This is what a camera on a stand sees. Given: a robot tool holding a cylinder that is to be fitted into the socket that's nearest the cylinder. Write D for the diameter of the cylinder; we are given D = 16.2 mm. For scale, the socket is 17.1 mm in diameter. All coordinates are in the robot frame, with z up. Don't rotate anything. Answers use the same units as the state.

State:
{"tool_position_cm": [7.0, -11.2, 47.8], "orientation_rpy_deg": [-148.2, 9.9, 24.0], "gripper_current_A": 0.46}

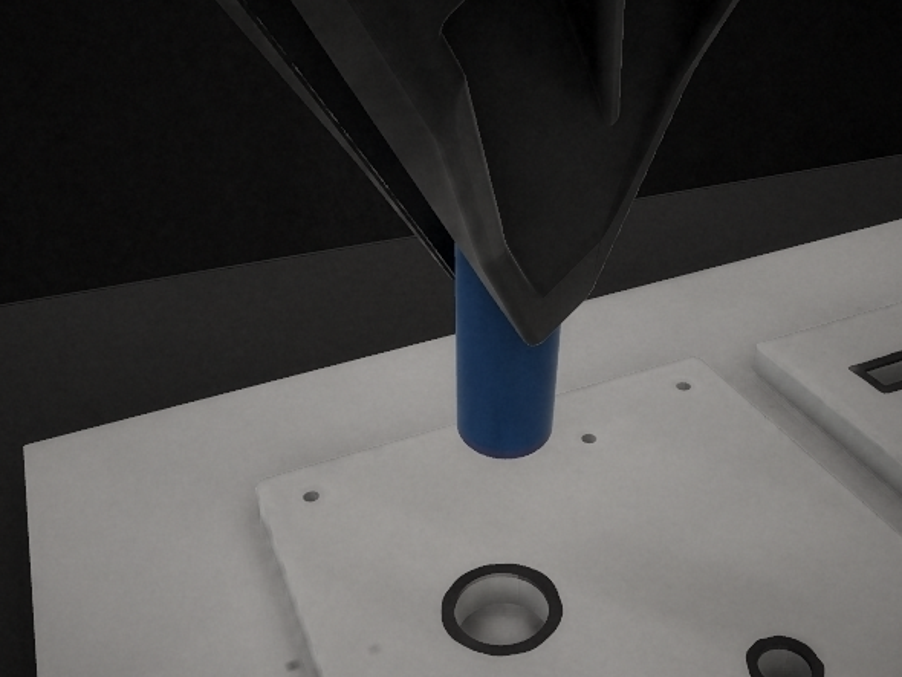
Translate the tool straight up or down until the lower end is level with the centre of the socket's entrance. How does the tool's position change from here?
[0.0, 0.0, -3.6]
